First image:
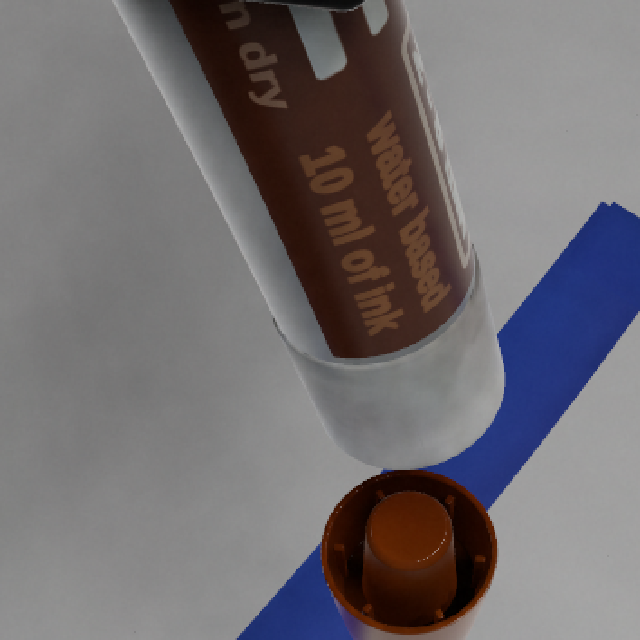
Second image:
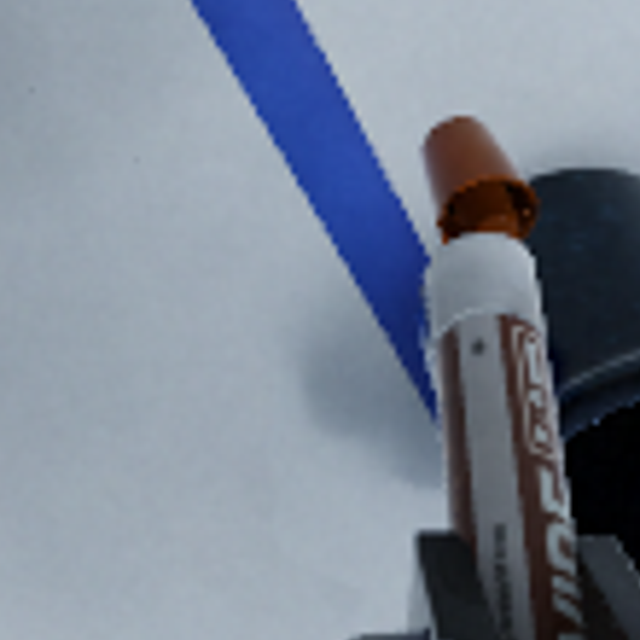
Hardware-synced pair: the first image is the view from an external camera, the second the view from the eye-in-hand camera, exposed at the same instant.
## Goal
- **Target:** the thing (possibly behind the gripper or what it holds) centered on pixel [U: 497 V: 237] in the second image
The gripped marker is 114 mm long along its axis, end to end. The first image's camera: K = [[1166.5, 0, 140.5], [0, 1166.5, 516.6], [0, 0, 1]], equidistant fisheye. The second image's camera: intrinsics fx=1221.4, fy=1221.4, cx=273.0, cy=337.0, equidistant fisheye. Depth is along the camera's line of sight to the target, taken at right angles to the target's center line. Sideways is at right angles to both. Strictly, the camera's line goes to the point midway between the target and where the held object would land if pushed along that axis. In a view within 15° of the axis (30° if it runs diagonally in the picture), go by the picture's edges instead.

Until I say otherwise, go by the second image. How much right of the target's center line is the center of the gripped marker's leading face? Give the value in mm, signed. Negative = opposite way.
-4.9
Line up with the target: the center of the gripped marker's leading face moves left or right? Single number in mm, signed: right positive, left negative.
4.9
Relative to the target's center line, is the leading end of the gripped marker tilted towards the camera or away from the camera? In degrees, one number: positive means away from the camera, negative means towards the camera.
-4
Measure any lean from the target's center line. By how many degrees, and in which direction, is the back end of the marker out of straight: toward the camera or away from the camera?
4°, away from the camera
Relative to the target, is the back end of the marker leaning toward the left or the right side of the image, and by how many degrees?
Toward the left side, 11 degrees
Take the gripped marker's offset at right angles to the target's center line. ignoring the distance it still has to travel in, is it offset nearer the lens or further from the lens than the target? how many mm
nearer the lens, 6.6 mm
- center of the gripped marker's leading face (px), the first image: [410, 388]
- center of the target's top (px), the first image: [409, 527]
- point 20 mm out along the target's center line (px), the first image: [407, 431]
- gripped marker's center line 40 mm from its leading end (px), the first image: [288, 61]
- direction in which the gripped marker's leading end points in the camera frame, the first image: [0.38, 0.47, 0.80]
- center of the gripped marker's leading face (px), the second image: [479, 270]
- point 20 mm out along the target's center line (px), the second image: [529, 311]
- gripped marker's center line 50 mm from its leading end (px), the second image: [510, 533]
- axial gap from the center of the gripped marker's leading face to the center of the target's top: 13.2 mm
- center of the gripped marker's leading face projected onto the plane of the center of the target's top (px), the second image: [460, 221]
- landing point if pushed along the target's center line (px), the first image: [411, 454]
